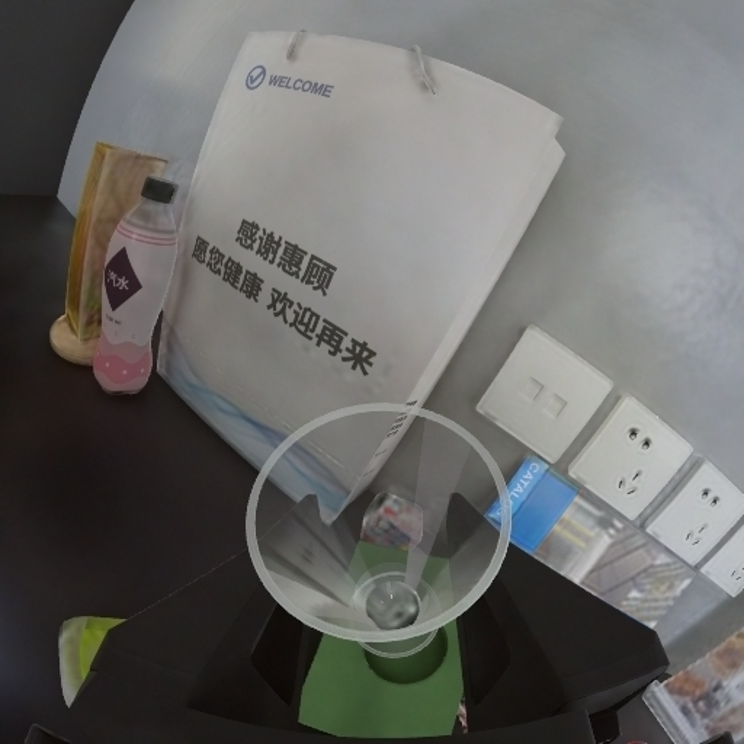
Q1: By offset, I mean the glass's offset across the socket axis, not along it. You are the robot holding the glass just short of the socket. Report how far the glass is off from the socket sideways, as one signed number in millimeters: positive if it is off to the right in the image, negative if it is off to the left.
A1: -5 mm

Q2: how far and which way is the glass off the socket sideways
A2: 5 mm left

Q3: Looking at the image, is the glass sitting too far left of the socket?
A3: Yes

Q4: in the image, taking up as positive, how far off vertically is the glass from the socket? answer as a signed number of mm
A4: +12 mm

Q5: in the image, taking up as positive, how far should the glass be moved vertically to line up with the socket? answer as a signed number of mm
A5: -12 mm

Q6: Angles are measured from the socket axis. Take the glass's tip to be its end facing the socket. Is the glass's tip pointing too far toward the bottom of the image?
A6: No
